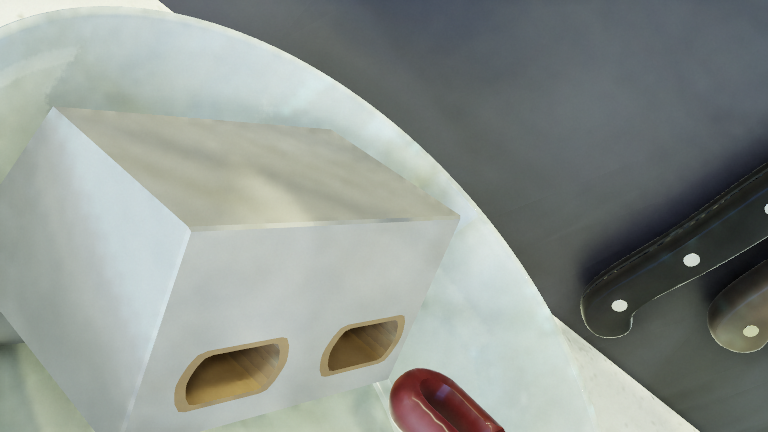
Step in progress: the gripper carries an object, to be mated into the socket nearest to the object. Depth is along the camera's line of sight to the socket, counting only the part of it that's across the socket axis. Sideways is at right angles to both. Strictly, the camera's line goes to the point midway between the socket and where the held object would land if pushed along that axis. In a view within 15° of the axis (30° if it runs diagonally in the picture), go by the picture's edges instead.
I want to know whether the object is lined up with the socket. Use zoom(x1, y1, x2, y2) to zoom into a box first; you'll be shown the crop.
zoom(270, 252, 450, 432)
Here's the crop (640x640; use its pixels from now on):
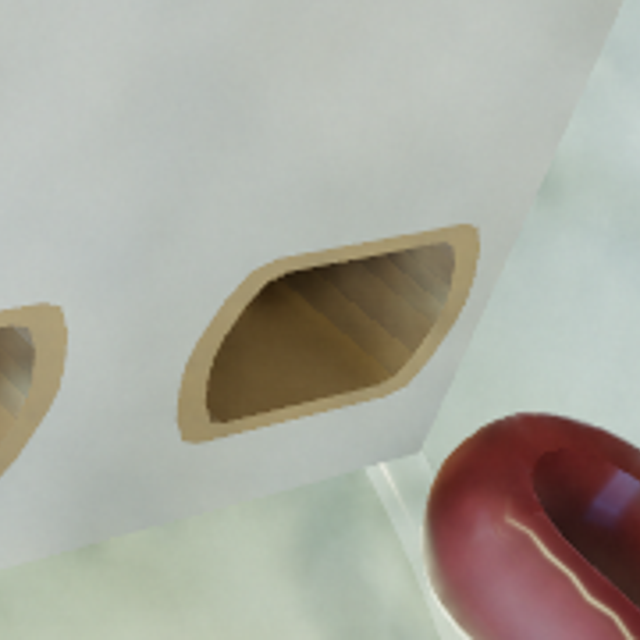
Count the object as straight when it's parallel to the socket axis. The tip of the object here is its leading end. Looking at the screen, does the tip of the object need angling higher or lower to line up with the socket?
Lower
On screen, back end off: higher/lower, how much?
Lower, 4°
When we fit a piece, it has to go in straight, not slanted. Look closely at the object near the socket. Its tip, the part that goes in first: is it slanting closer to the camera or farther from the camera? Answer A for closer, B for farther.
A
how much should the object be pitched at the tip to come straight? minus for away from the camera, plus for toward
-9°
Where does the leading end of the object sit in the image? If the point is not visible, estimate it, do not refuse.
(462,446)
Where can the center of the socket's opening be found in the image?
(334,331)
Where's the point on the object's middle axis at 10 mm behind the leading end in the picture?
(574,558)
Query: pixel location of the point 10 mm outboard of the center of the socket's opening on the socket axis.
(440,421)
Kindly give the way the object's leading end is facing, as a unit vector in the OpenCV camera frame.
[-0.68, -0.60, 0.42]
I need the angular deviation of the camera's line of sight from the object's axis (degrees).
74
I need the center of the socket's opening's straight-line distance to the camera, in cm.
19.4 cm
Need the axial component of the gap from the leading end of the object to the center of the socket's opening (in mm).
12.4
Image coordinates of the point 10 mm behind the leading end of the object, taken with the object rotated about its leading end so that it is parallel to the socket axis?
(576,544)
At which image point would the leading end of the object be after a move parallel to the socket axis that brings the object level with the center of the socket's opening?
(329,333)
